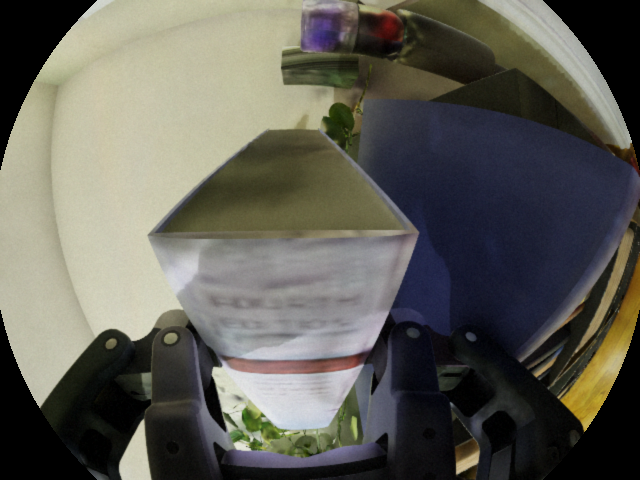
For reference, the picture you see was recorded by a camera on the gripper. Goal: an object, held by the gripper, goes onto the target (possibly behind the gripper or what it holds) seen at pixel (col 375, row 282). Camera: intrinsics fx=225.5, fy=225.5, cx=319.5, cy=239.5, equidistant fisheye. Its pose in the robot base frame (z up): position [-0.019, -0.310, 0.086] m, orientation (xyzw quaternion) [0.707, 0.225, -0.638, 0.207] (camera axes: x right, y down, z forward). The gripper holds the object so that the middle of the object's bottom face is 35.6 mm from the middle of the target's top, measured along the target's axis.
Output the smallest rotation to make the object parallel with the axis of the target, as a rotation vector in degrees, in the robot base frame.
[-1, 0, 0]
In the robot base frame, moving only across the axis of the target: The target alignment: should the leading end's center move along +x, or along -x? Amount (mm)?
+x, 18.0 mm
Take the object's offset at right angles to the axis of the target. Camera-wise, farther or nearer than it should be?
Farther
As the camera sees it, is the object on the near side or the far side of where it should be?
the far side
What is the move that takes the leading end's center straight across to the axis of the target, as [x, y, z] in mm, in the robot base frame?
[18.0, 18.5, 0.0]
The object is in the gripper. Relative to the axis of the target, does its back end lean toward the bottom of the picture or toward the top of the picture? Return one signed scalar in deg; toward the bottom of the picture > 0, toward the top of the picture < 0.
1
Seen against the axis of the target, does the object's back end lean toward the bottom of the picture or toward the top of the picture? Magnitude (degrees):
down, 1°
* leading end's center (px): (324, 284)
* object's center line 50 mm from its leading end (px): (265, 285)
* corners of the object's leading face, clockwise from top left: (319, 121), (418, 238), (327, 426), (313, 289)
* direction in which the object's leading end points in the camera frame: [0.99, -0.02, 0.10]
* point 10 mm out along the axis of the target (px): (362, 283)
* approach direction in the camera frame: [1.00, -0.01, 0.10]
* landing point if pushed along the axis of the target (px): (365, 282)
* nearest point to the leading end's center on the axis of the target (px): (328, 284)
